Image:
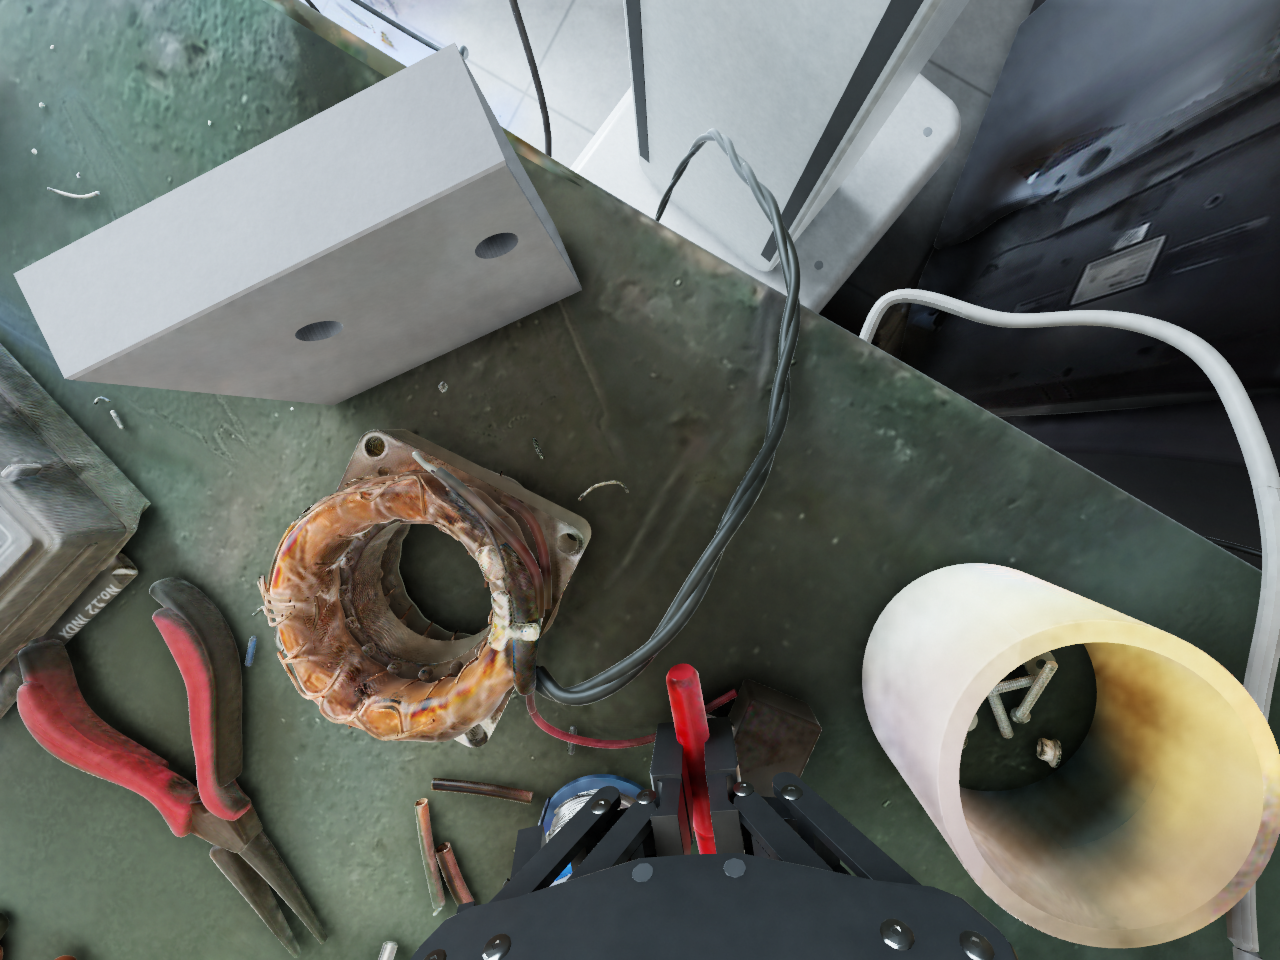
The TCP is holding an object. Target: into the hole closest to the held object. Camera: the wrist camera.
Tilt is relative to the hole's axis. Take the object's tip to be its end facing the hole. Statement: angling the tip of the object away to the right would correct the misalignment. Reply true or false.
false
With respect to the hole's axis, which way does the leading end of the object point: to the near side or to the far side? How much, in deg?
Near side, 12 degrees
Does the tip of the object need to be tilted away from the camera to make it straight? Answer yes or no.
yes
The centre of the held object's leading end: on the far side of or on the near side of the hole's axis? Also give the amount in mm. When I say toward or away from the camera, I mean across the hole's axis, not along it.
0 mm
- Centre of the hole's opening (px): [496, 246]
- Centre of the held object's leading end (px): [681, 671]
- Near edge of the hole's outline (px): [492, 235]
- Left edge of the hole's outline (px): [475, 254]
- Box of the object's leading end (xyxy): [664, 661, 697, 682]
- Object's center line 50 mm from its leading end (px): [711, 830]
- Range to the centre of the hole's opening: 13.7 cm
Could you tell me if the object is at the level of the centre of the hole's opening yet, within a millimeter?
No
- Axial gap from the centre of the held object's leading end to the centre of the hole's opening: 112 mm
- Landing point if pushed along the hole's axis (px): [496, 245]
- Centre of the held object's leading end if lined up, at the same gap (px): [681, 671]
